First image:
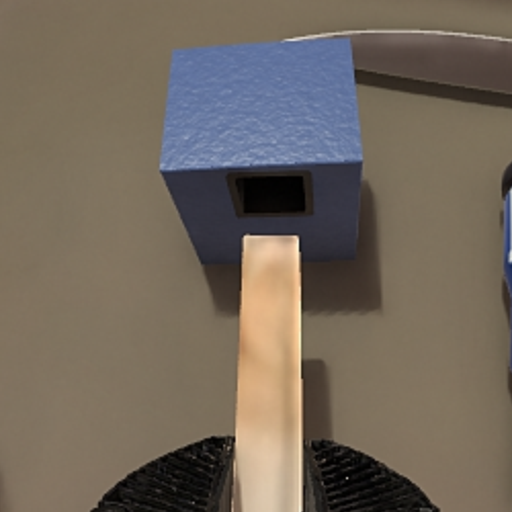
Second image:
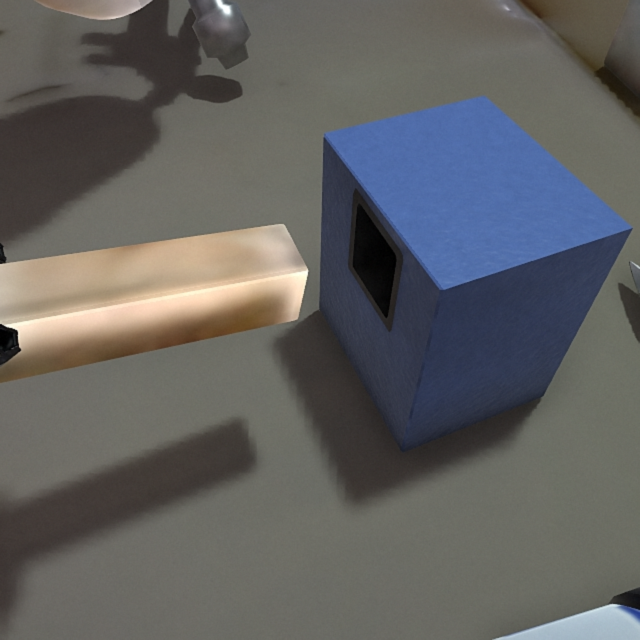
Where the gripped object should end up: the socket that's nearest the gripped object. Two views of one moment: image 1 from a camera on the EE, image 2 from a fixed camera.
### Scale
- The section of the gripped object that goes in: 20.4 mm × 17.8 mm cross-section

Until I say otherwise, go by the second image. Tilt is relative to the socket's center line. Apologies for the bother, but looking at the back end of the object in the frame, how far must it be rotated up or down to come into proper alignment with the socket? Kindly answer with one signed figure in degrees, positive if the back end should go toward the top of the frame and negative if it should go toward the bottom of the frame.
-5°

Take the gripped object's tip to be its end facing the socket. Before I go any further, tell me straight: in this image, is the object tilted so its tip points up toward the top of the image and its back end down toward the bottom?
No

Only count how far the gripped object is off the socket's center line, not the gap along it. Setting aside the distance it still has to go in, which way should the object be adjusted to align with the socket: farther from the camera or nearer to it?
Farther

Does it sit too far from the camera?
No.

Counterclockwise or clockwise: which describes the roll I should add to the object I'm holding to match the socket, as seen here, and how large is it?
Counterclockwise, 3°.

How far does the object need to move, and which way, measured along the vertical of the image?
3.6 mm toward the bottom

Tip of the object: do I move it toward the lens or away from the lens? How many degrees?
Toward the lens, 6°

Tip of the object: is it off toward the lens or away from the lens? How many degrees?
Away from the lens, 6°
